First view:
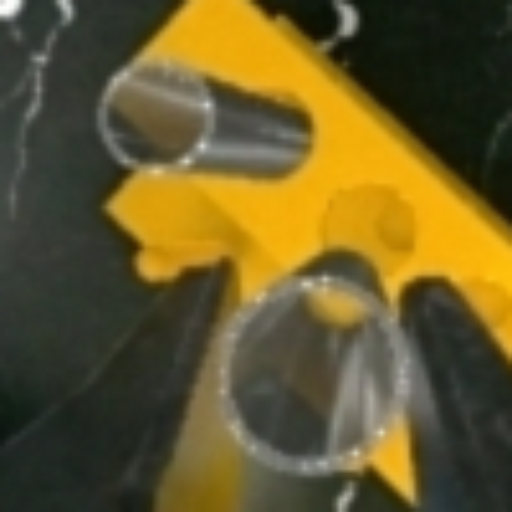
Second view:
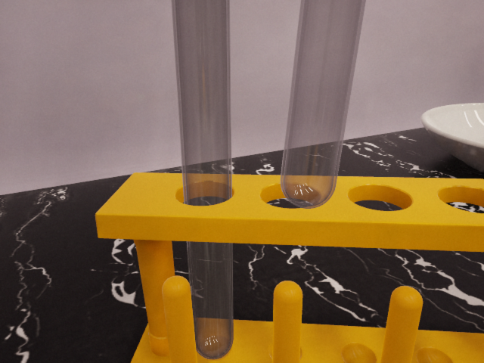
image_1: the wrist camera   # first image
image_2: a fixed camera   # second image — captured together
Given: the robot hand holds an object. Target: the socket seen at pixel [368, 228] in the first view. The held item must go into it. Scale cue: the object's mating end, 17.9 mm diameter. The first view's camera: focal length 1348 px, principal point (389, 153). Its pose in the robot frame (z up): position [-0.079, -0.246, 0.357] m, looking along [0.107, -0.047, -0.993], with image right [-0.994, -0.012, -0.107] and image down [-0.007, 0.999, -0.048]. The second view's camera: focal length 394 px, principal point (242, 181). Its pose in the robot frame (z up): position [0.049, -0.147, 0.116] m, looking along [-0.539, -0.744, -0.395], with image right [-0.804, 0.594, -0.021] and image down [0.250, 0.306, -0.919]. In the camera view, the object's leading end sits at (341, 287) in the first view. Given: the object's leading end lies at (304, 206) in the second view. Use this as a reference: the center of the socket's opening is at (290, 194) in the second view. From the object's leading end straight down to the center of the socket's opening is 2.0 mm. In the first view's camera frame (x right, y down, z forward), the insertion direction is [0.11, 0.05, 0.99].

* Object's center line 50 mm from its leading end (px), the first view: (337, 299)
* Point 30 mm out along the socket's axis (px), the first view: (350, 229)
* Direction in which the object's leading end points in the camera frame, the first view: [-0.02, 0.05, 1.00]
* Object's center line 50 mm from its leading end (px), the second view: (326, 49)
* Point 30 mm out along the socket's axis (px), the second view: (292, 114)
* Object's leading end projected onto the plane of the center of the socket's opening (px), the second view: (304, 211)
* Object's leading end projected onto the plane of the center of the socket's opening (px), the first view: (342, 286)
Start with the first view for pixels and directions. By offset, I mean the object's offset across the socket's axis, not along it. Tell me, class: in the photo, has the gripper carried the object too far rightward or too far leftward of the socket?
It has carried it too far leftward.
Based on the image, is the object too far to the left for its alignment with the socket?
Yes
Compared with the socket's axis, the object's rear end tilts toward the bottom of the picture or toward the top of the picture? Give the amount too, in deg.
0 degrees
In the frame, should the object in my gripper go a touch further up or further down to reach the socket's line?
up
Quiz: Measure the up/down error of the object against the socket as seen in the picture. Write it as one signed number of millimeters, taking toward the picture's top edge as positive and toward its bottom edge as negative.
-13.0 mm
